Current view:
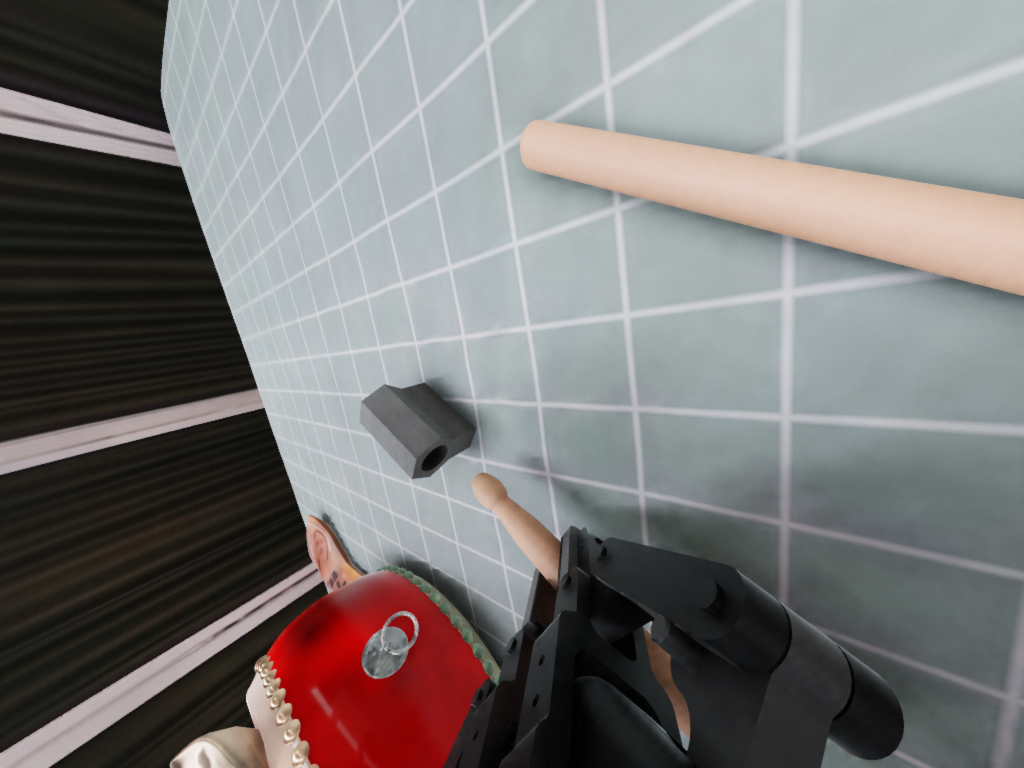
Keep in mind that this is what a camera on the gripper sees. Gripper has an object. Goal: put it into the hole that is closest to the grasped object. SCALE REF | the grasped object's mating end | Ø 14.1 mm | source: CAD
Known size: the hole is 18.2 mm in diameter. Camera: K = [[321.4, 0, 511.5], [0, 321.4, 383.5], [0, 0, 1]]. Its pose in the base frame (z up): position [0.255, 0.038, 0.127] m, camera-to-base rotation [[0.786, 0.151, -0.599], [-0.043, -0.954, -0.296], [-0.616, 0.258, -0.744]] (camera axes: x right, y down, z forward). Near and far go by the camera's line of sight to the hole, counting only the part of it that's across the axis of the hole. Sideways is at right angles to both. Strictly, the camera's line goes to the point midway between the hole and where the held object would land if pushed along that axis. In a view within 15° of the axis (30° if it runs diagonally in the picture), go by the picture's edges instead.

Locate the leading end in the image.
(476, 476)

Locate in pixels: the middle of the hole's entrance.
(434, 458)

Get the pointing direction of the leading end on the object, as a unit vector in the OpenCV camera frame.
[-0.70, -0.58, 0.42]

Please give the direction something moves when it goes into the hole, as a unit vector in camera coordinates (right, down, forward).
[-0.73, -0.54, 0.42]

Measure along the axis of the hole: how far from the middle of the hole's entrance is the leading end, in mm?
28.6 mm

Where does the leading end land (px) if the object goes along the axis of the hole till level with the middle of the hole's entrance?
(440, 442)

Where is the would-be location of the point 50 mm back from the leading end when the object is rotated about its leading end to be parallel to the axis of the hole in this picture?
(554, 551)

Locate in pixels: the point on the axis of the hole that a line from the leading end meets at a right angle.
(469, 493)

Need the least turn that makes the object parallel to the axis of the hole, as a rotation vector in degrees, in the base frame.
[1, 2, 2]

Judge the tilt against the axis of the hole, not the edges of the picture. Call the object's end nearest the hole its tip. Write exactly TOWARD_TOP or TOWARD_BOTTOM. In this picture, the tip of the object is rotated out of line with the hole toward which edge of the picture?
TOWARD_TOP

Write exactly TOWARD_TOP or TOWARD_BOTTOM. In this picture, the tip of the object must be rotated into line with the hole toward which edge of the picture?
TOWARD_BOTTOM

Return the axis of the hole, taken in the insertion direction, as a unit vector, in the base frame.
[-0.91, 0.42, 0.00]

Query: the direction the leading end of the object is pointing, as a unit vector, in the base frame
[-0.89, 0.46, -0.03]

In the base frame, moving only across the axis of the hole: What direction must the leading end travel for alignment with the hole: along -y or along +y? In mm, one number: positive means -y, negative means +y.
11.1

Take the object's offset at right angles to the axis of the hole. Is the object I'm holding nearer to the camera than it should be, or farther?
It's nearer than it should be.

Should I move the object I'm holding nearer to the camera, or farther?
I should move it farther.

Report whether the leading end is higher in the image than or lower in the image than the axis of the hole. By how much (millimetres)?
higher, 8.0 mm

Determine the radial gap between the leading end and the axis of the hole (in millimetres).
12.3 mm
